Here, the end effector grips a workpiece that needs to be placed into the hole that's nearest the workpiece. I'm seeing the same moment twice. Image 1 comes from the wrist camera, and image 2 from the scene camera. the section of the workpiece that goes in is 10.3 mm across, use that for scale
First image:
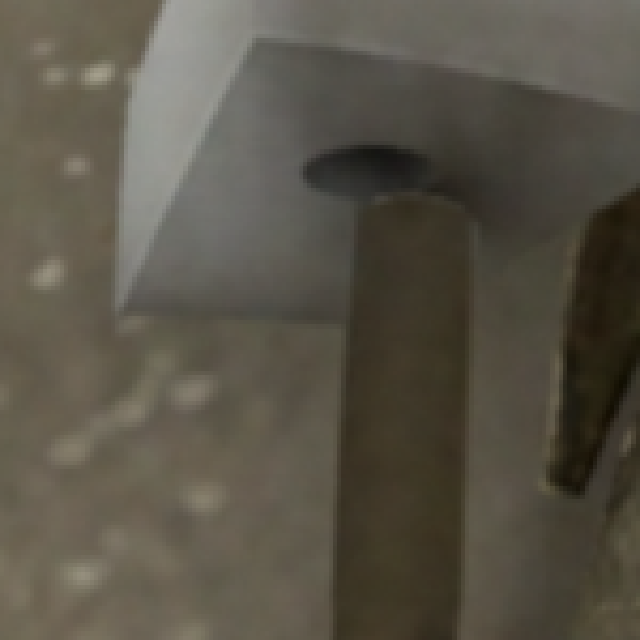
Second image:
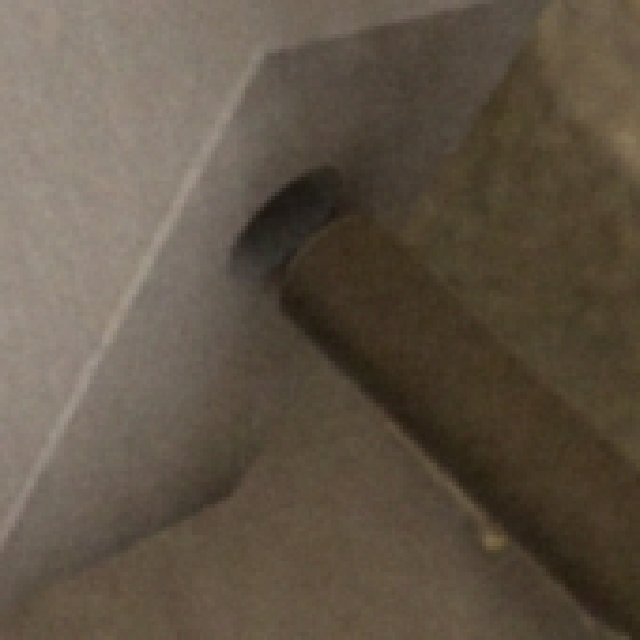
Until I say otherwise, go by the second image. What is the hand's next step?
Swing the workpiece's rear end 7.2° farther from the camera, pivoting on its leading end. Shift the workpiece 6.5 mm closer to the camera. Then push it straight in.
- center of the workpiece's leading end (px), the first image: [414, 218]
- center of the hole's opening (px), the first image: [371, 173]
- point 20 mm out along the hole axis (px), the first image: [368, 402]
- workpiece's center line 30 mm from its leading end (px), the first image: [398, 549]
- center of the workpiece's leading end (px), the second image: [324, 262]
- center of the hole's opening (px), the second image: [284, 223]
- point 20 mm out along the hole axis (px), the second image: [472, 419]
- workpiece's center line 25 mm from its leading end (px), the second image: [552, 483]
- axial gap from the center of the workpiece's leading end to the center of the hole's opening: 1.9 mm
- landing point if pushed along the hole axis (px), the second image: [307, 244]
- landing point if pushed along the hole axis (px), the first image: [414, 199]
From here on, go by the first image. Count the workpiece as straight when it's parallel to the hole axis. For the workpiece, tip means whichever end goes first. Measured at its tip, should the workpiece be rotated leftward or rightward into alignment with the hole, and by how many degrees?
Leftward, 2.3°
